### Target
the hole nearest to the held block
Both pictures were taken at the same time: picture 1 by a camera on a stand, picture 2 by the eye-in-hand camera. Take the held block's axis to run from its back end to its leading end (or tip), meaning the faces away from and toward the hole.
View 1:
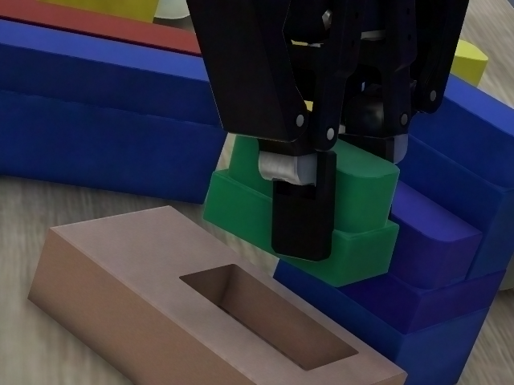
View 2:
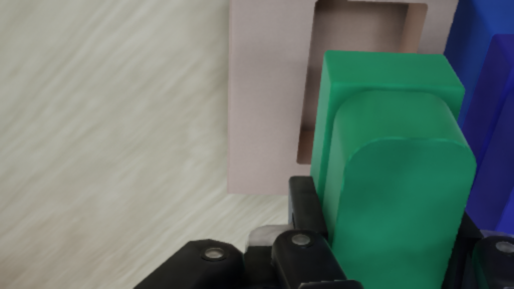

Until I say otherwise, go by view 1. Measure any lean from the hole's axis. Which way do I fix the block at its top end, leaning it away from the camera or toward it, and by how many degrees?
Toward the camera, 3°
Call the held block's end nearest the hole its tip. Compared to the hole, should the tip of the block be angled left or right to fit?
Left.
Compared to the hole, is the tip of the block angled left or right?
Right.
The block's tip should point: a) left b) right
a
